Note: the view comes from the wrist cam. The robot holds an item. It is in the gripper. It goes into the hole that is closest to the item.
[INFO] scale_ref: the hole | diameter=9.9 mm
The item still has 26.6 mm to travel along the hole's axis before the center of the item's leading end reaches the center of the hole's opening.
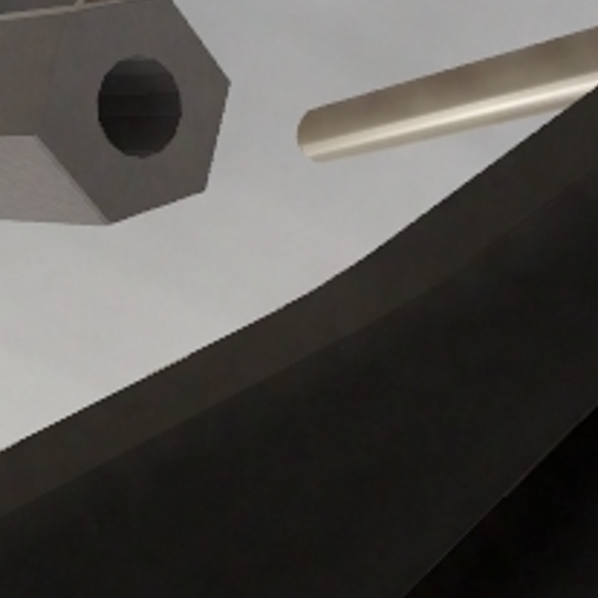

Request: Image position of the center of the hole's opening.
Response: (140, 106)
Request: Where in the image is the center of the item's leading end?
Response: (315, 137)
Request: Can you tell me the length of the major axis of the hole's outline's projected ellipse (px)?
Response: 102 px
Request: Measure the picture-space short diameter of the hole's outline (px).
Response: 84 px
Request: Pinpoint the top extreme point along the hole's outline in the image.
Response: (139, 55)
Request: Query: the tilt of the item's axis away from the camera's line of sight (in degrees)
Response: 34 degrees
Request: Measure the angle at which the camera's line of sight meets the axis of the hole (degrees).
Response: 37 degrees
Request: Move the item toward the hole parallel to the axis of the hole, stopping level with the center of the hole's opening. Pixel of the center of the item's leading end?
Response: (117, 139)
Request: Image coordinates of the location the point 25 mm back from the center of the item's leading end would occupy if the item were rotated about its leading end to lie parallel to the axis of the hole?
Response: (571, 134)
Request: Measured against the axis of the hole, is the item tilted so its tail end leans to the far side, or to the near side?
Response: Near side
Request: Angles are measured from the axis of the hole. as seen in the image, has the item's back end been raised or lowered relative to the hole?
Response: it's been raised.
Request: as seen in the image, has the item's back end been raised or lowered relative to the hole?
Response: it's been raised.
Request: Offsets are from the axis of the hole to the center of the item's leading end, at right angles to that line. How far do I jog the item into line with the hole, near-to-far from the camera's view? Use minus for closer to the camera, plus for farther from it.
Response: +2.7 mm
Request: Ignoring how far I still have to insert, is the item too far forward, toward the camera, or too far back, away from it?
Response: It's too far forward.
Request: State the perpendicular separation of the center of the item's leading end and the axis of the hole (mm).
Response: 4.1 mm
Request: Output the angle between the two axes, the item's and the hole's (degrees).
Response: 13 degrees
